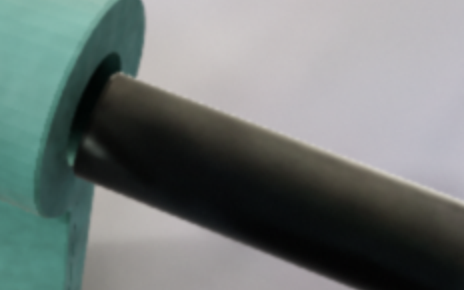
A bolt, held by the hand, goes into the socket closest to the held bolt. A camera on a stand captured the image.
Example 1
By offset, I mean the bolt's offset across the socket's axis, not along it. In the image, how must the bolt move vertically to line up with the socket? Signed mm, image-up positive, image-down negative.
+1.5 mm
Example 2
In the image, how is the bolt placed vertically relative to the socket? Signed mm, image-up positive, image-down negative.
-1.5 mm
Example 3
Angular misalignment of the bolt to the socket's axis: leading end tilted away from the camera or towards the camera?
Towards
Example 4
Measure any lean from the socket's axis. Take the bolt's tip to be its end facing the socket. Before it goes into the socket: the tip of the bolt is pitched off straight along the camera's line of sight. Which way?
Toward the lens
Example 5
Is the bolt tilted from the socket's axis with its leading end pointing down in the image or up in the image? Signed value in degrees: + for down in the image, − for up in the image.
-1
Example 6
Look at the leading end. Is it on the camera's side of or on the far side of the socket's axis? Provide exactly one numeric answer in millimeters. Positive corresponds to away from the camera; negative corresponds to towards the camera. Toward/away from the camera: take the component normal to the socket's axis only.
-4.9
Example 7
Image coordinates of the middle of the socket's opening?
(94, 110)
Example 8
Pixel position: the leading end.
(93, 123)
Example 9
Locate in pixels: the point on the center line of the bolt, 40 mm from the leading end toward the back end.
(425, 252)
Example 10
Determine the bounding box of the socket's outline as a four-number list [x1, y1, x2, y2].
[66, 52, 121, 166]
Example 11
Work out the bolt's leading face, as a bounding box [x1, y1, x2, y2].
[70, 70, 115, 174]
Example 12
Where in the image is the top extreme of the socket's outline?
(117, 52)
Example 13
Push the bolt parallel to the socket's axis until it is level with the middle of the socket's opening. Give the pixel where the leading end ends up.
(79, 118)
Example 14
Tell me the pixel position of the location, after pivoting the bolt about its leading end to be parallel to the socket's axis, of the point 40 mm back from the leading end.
(440, 248)
